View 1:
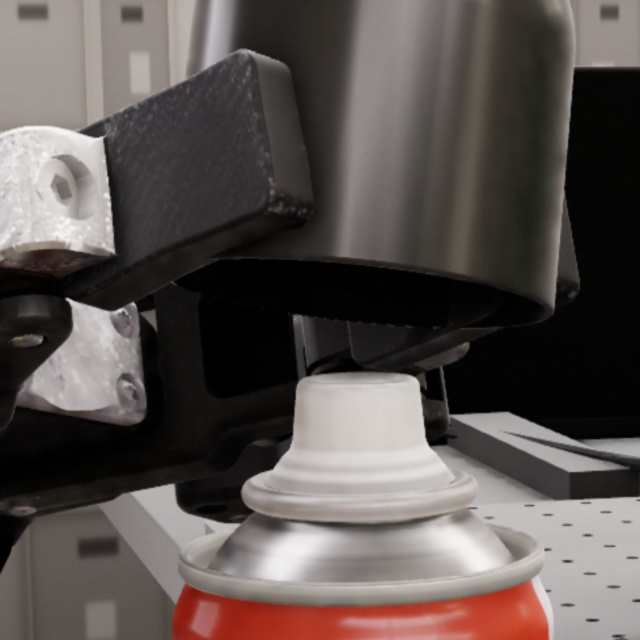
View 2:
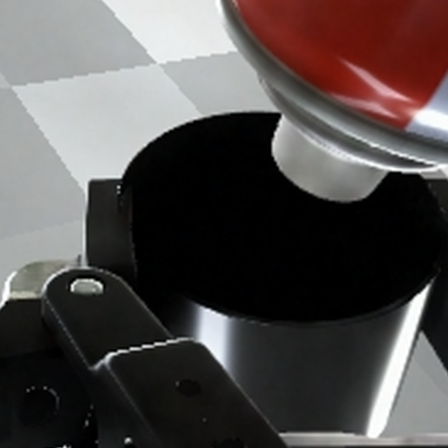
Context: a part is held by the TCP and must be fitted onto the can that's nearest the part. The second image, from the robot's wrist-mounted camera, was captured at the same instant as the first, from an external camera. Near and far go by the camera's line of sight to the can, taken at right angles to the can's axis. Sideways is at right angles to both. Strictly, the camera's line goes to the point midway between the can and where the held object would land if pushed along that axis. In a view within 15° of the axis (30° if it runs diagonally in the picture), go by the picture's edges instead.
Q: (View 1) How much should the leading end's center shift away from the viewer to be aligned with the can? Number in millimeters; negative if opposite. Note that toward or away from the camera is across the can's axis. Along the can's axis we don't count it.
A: 3.4

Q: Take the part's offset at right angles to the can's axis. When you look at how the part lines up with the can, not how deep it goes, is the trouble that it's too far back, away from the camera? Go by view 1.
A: No

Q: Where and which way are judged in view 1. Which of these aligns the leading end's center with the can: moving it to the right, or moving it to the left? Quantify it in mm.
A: 0.1 mm left

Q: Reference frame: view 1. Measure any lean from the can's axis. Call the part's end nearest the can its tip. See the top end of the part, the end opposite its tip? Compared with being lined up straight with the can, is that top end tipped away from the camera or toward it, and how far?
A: Away from the camera, 13.2 degrees.

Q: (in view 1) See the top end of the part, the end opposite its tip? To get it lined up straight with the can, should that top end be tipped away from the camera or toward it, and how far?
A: Toward the camera, 13.2 degrees.

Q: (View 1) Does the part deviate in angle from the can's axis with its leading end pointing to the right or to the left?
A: left
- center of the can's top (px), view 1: (358, 377)
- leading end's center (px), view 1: (357, 295)
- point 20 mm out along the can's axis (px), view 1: (355, 230)
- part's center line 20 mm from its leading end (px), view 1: (372, 149)
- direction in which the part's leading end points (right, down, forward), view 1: [-0.10, 0.99, -0.10]
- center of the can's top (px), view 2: (322, 165)
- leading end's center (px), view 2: (277, 203)
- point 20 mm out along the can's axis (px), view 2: (274, 250)
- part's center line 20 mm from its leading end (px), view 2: (264, 288)
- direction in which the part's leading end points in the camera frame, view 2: [-0.03, -0.80, -0.60]
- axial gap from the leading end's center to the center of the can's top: 11.4 mm
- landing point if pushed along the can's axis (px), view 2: (304, 152)
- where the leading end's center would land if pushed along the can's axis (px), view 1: (359, 380)

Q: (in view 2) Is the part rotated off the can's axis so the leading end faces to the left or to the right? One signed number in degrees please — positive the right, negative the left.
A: -14.5

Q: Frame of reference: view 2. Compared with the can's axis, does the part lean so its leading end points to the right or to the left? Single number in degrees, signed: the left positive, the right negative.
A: 14.5
